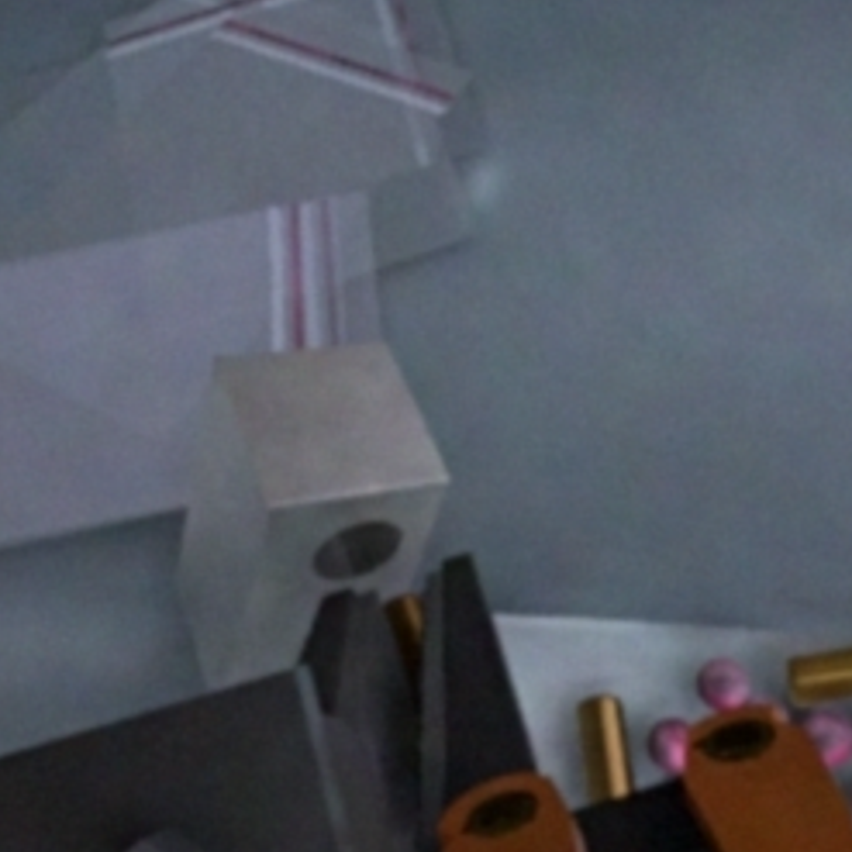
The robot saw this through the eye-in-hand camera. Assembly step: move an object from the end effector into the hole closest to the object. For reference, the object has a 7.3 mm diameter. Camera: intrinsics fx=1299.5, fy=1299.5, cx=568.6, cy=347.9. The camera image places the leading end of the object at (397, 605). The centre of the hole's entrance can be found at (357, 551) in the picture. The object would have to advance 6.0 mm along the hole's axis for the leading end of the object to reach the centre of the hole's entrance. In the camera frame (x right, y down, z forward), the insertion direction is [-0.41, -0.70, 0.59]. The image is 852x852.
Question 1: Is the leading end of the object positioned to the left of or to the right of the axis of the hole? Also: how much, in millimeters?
2 mm right

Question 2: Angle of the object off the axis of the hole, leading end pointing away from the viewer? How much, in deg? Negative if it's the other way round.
-1

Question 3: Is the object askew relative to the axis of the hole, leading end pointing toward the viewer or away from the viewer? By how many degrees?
1° toward

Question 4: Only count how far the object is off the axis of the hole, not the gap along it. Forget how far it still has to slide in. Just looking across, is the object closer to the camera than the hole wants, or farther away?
farther away

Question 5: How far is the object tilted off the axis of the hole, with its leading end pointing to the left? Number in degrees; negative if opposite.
0

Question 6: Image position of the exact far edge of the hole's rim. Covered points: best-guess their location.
(367, 573)

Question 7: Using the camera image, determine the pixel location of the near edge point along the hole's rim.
(347, 526)

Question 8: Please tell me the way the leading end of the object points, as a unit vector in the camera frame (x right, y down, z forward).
[-0.40, -0.71, 0.58]

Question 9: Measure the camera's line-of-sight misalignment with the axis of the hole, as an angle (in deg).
58

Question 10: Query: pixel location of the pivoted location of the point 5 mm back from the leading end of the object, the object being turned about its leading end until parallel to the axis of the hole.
(409, 635)
